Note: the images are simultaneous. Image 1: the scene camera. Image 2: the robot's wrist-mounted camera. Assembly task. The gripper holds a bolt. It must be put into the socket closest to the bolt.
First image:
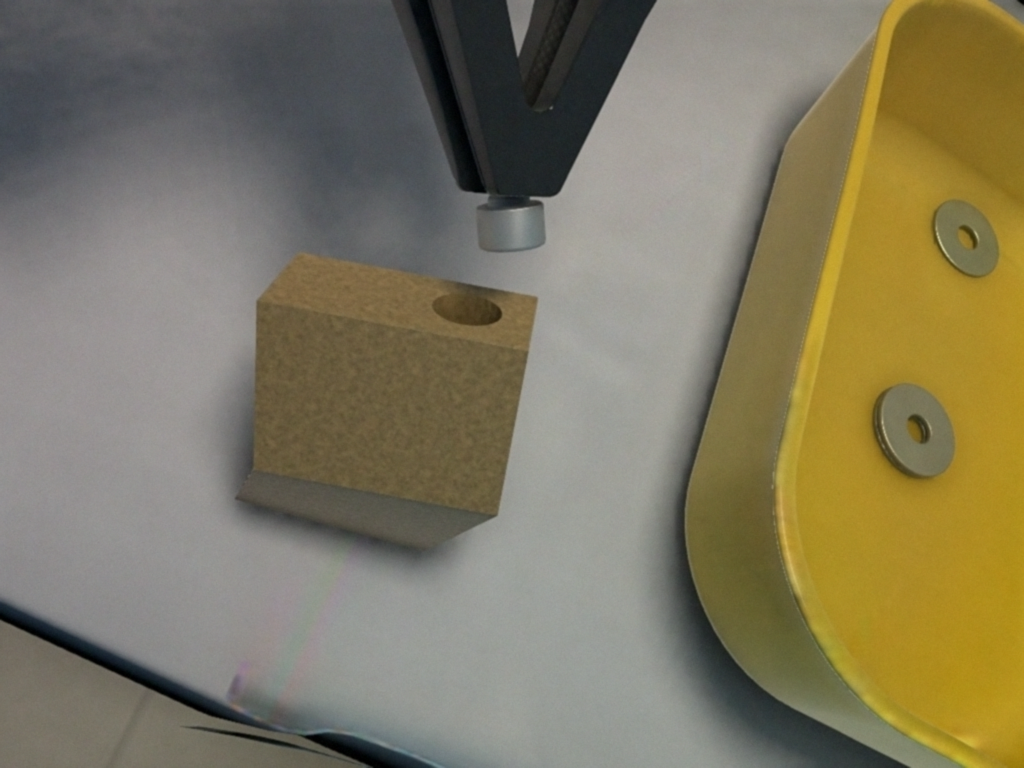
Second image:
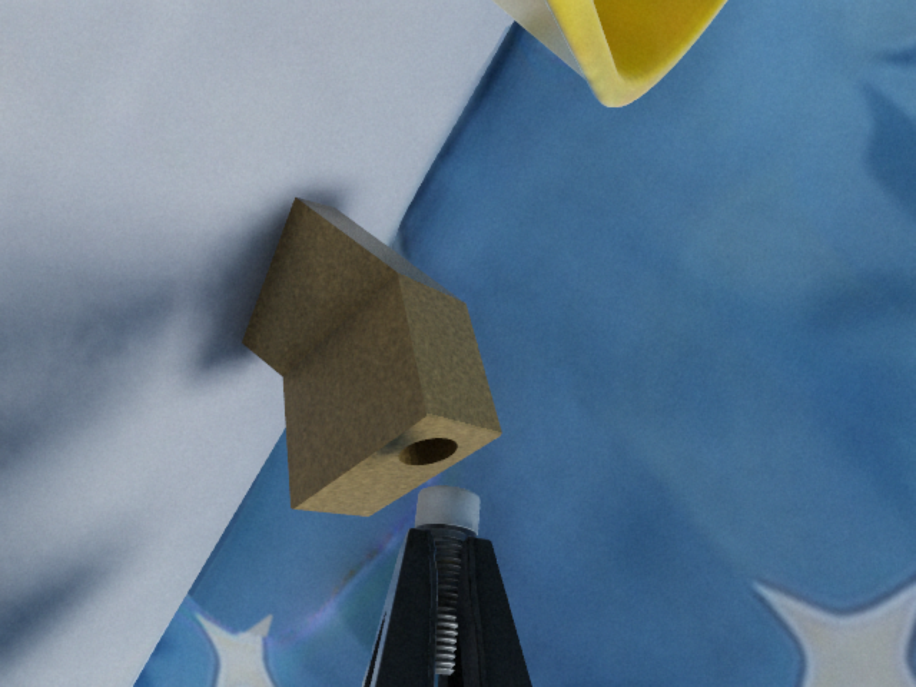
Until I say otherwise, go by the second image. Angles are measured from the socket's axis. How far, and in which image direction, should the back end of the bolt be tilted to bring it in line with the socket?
17° to the right
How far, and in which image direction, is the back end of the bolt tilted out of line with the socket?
17° to the left
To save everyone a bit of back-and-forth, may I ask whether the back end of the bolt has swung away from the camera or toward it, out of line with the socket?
Away
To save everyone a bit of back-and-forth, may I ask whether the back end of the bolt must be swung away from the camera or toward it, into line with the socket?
Toward
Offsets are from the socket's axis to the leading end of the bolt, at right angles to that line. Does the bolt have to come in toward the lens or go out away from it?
out
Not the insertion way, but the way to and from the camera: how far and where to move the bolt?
6.7 mm farther from the camera
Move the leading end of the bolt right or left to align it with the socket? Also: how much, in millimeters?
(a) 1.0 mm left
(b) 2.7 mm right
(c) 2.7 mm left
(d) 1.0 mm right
c
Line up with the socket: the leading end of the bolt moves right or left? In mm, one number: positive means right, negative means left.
-2.7
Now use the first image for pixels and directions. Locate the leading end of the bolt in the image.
(512, 246)
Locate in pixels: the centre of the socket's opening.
(467, 309)
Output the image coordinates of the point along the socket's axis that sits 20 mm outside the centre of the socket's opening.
(481, 212)
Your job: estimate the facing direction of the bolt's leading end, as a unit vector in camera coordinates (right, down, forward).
[0.08, 0.94, 0.32]
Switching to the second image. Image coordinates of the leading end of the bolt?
(449, 494)
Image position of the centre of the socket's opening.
(428, 452)
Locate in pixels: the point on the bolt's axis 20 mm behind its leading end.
(439, 596)
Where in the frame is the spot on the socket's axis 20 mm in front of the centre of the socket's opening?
(445, 537)
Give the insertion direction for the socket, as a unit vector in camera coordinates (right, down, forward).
[-0.21, -0.81, 0.55]
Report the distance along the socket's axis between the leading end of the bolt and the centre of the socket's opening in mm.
13.3 mm
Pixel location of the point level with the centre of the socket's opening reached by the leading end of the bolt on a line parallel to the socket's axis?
(437, 437)
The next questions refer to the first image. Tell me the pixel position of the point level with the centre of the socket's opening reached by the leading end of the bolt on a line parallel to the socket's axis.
(502, 308)
